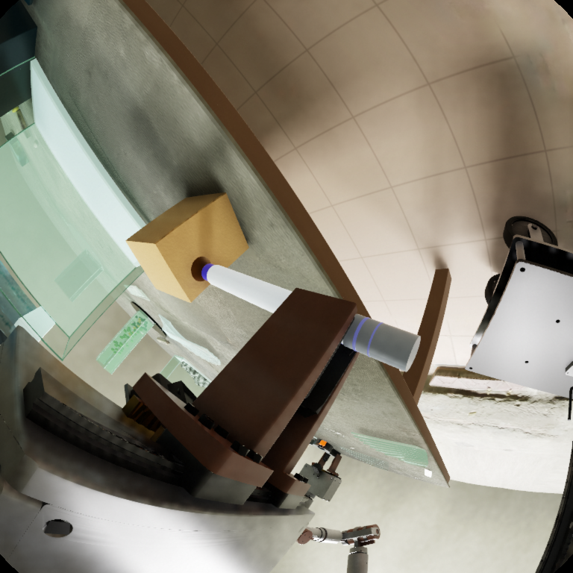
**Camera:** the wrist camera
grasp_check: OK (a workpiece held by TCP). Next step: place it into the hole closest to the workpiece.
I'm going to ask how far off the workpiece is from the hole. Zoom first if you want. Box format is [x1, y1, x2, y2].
[170, 210, 270, 310]
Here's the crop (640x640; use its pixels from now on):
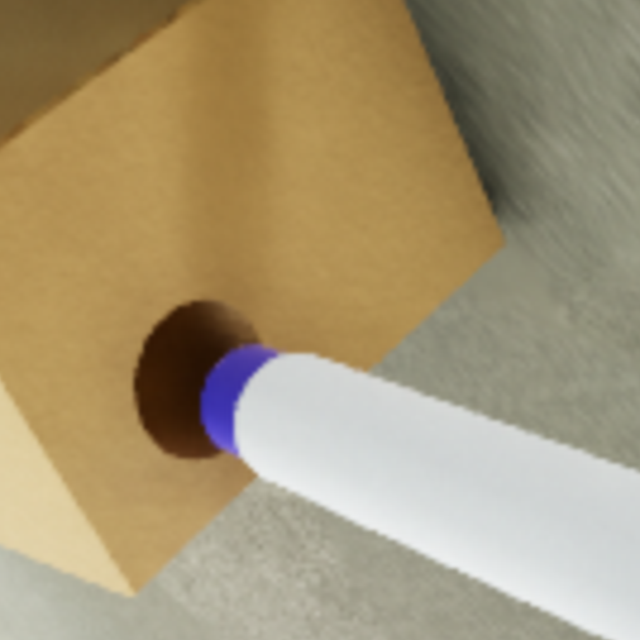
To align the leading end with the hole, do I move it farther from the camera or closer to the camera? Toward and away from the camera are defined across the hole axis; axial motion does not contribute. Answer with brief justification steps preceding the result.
Leading end at [246, 398], hole at [201, 380]
Gap along the axis ≈ 3.5 mm
Pushed straight in, it lands at [226, 394]
Its miss has a component of 27.1 px farther from the camera
Scale that way ≈ 7.85 px/mm
Offset = 27.1 / 7.85 = 3.5 mm
So: closer
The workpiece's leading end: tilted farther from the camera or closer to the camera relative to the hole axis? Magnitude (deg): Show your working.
Leading end at [246, 398]
50 mm back along its center line: [576, 535]
If it were straight, that would be at [619, 482]
The difference has a component of 27.0 px closer to the camera
At about 8.1 px/mm, that's 27.0 / 8.1 = 3.3 mm
Its rear end leans asin(3.3 / 50) = 4° that way, so its leading end points farther from the camera
So: 4 degrees farther
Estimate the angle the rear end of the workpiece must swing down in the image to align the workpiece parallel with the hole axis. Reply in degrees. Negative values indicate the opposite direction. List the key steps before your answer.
Leading end at [246, 398]
50 mm back along its center line: [576, 535]
If it were straight, that would be at [619, 482]
The difference has a component of 60.4 px down in the image
At about 12.53 px/mm, that's 60.4 / 12.53 = 4.8 mm
Its rear end leans asin(4.8 / 50) = 6° that way, so its leading end points up in the image
So: -6
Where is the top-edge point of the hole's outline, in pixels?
[219, 300]
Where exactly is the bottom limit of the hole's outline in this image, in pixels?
[184, 460]
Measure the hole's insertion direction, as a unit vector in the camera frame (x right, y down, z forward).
[-0.79, -0.17, 0.58]
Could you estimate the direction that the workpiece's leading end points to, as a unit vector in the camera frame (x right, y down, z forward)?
[-0.73, -0.25, 0.63]
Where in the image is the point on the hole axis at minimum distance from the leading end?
[221, 384]
